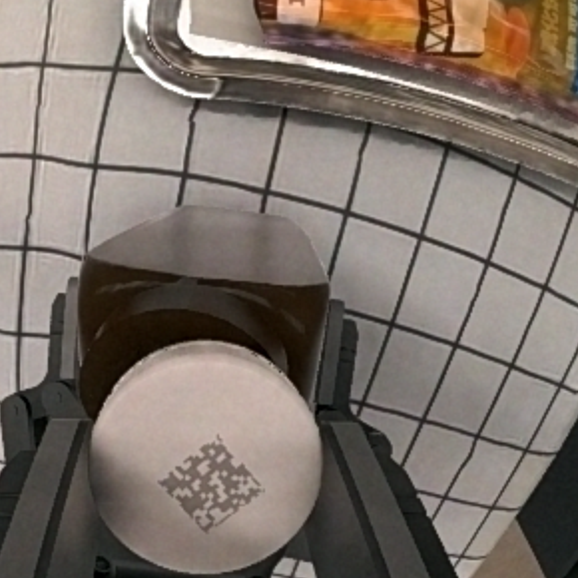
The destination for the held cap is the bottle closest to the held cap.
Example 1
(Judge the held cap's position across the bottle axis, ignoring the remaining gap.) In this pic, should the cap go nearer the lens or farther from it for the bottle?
Farther

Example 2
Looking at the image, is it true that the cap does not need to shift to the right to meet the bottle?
Yes

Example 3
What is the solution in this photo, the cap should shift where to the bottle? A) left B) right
A

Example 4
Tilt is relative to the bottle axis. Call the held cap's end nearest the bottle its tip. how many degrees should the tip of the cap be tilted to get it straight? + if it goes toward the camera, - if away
+16°

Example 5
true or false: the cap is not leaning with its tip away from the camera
false

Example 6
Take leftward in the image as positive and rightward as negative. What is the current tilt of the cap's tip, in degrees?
4°

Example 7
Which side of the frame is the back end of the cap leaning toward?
Right

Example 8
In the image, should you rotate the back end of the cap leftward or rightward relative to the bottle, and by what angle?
Leftward, 4°
